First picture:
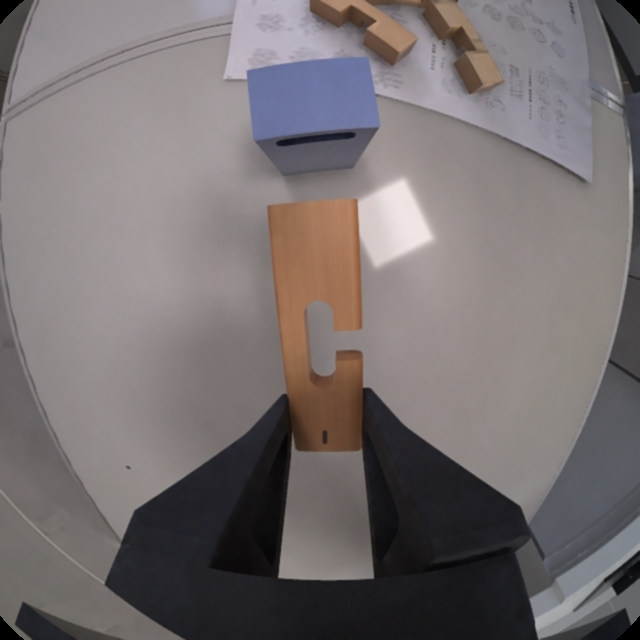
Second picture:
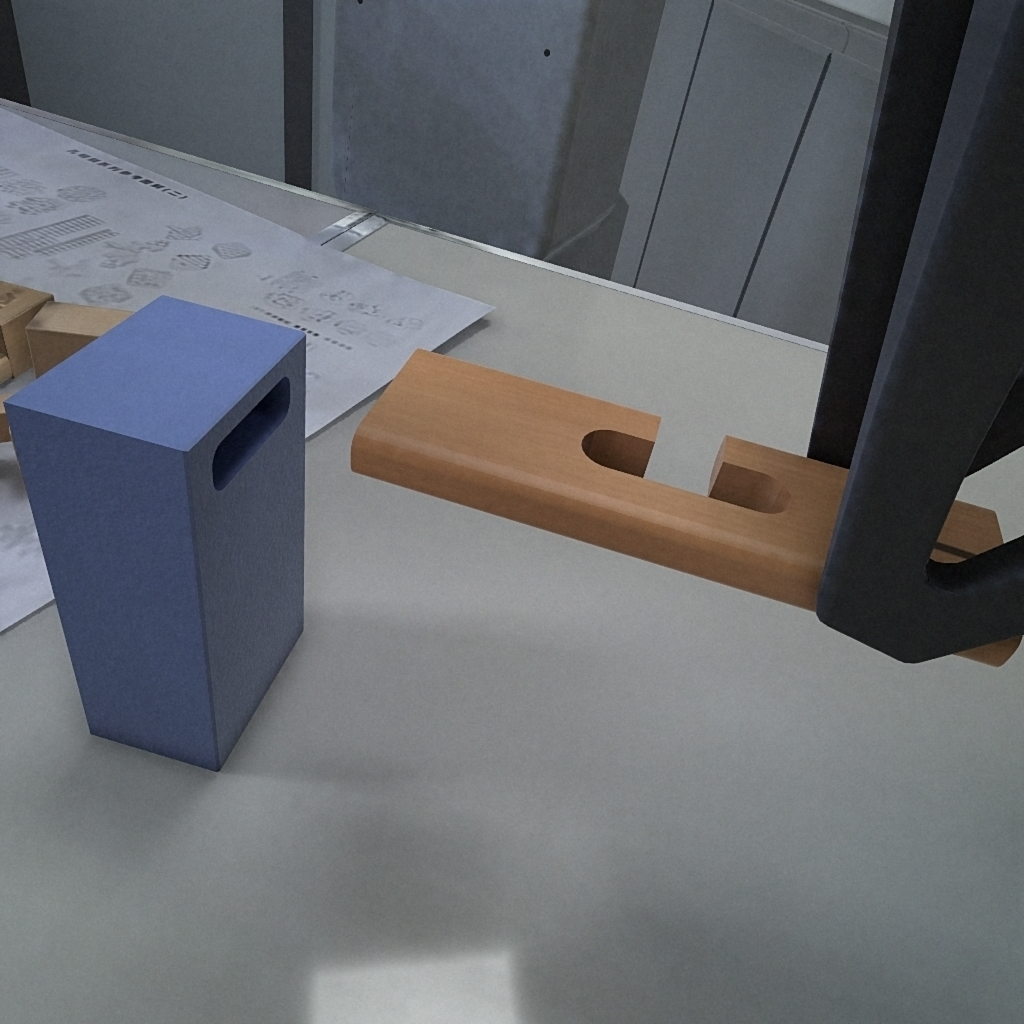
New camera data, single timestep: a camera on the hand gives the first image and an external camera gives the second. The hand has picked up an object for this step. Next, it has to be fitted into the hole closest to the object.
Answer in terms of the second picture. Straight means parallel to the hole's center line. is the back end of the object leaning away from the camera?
no
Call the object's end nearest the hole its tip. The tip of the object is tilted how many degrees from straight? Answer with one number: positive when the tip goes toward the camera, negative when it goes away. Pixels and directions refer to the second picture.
-3°
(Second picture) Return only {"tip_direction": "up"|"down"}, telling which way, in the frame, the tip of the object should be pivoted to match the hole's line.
{"tip_direction": "down"}
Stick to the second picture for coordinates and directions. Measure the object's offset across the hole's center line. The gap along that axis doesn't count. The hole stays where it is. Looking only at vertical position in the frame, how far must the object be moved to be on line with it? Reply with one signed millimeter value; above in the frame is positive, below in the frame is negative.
-9.4 mm
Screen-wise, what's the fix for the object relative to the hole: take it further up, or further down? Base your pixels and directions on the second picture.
Take it further down on the screen.
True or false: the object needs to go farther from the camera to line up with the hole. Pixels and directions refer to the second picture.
True
